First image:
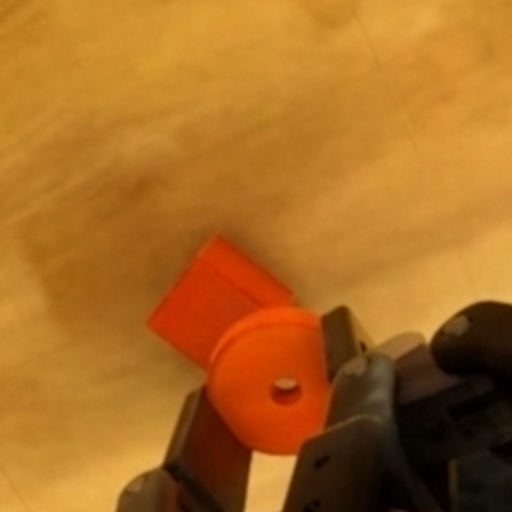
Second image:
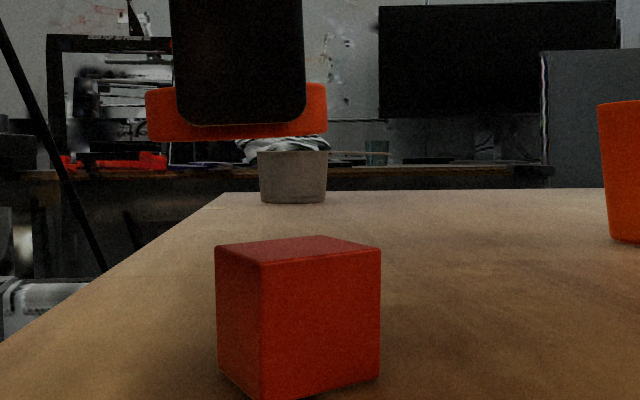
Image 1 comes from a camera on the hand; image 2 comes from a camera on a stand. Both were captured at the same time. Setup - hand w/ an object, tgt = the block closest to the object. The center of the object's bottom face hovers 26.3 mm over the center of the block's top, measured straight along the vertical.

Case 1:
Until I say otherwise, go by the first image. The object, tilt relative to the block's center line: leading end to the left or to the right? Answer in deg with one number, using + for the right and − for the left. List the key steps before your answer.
Leading end at [283, 375]
10 mm back along its center line: [283, 393]
If it were straight, that would be at [280, 392]
The difference has a component of 3.0 px to the right
At about 4.22 px/mm, that's 3.0 / 4.22 = 0.7 mm
Its rear end leans asin(0.7 / 10) = 4° that way, so its leading end points to the left
So: -4
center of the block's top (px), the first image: [214, 325]
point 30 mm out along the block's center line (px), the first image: [192, 367]
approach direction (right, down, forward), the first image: [0.10, -0.17, 0.98]
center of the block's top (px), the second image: [295, 245]
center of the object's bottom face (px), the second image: [240, 137]
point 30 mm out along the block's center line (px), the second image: [294, 124]
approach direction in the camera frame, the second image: [0.01, 1.00, 0.08]
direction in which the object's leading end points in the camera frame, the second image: [0.05, 0.99, 0.14]
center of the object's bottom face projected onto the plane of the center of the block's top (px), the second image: [242, 261]
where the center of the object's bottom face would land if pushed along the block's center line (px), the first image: [291, 337]

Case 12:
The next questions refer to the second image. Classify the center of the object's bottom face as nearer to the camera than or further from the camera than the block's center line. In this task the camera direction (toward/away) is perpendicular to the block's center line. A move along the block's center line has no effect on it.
nearer
